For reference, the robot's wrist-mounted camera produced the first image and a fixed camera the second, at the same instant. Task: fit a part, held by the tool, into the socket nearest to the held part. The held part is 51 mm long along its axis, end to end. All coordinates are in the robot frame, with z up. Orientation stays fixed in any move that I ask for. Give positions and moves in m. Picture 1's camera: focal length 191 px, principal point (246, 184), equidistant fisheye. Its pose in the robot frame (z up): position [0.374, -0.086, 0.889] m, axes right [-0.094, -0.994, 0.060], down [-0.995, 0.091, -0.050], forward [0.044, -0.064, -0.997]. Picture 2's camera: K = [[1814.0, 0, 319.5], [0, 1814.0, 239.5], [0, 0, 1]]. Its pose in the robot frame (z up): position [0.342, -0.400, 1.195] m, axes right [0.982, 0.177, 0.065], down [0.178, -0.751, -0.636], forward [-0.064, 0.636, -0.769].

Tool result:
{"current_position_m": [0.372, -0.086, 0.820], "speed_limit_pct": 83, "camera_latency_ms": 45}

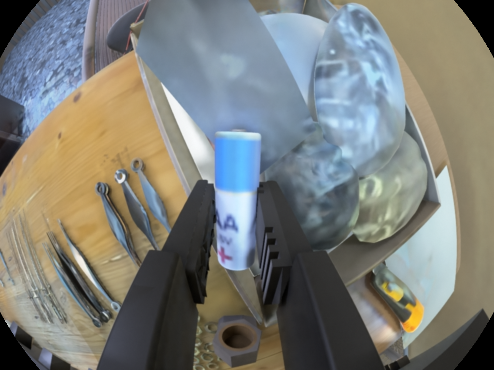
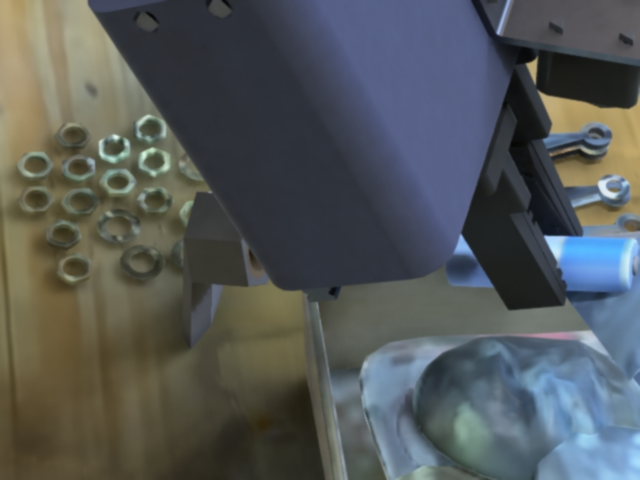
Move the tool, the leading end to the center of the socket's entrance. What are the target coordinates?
[0.318, -0.081, 0.807]
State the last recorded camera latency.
45 ms
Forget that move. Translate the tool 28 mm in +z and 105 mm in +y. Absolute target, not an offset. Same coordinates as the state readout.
[0.372, 0.019, 0.848]
